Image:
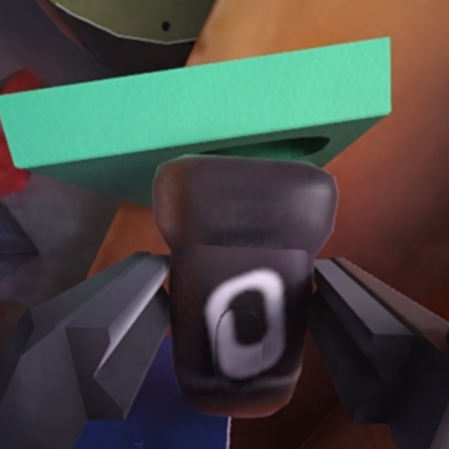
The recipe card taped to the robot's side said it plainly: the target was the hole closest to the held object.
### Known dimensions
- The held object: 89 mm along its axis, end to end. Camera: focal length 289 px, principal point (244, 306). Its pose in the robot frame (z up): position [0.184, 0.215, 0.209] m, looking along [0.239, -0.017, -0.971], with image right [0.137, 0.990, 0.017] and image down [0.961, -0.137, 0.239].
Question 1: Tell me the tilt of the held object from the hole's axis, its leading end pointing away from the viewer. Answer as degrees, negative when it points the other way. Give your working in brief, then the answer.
If it were straight, the held object would be seen about 77° from end-on
It's seen about 85° from end-on
Its tail end leans 85 - 77 = 8° away from the viewer, so its leading end points toward the viewer
Answer: -8

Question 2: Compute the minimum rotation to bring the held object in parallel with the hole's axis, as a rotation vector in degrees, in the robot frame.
[0, -8, 11]

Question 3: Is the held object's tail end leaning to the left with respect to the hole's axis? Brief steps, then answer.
Leading end at (247, 160)
50 mm back along its center line: (239, 316)
If it were straight, that would be at (267, 322)
The difference has a component of 28.3 px to the left
At about 2.89 px/mm, that's 28.3 / 2.89 = 9.8 mm
Its tail end leans asin(9.8 / 50) = 11° that way, so its leading end points to the right
Answer: yes

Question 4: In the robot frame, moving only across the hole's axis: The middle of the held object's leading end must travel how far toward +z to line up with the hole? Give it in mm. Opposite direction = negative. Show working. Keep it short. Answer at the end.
Move to the right ≈ 0.6 mm, along [0.00, 1.00, 0.06]
Move away from the viewer ≈ 25.4 mm, along [0.00, 0.06, -1.00]
z: 0.6 × 0.06 + 25.4 × -1.0 = -25.4 mm
Answer: -25.4

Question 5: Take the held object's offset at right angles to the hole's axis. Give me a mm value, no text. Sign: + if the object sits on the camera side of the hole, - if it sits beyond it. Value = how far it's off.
25.4

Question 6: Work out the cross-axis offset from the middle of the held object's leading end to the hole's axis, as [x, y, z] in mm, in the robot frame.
[0.0, 2.1, -25.3]

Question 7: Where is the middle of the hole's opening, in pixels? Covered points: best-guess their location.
(248, 156)

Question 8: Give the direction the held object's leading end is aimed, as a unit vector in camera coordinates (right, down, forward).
[0.06, -0.93, -0.37]

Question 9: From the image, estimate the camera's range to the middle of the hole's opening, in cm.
12.1 cm

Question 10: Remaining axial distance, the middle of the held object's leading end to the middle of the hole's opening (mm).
6.9 mm

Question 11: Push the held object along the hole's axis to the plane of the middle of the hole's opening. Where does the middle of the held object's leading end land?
(244, 134)
